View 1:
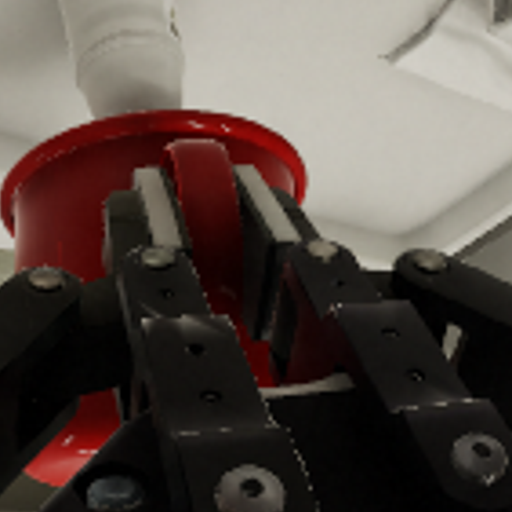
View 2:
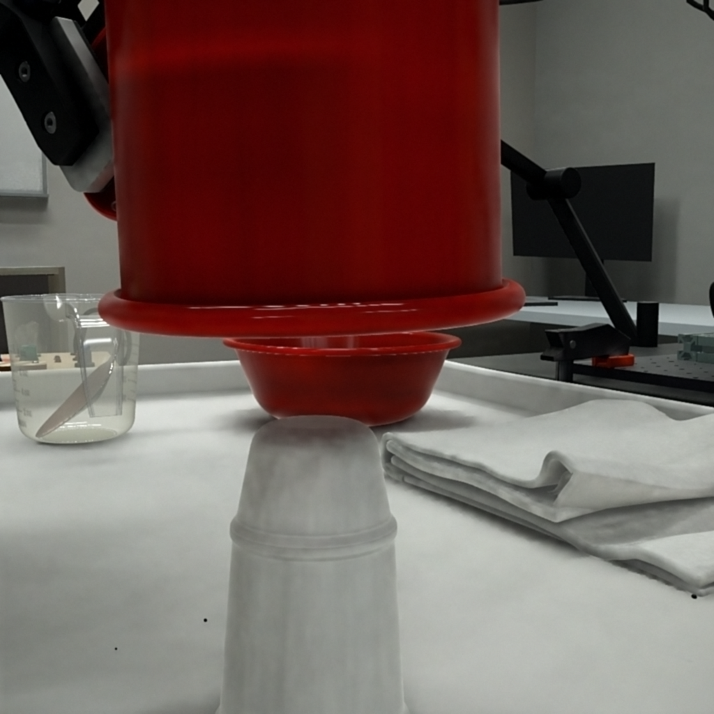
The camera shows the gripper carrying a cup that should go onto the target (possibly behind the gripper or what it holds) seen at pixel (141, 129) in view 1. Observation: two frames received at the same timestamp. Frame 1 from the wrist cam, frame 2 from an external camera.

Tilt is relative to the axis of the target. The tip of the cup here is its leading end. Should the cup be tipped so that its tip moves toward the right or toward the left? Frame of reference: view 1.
Its tip should move toward the left.
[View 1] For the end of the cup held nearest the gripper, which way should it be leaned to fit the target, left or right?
right
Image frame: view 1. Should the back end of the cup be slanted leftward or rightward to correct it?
It should be slanted rightward.
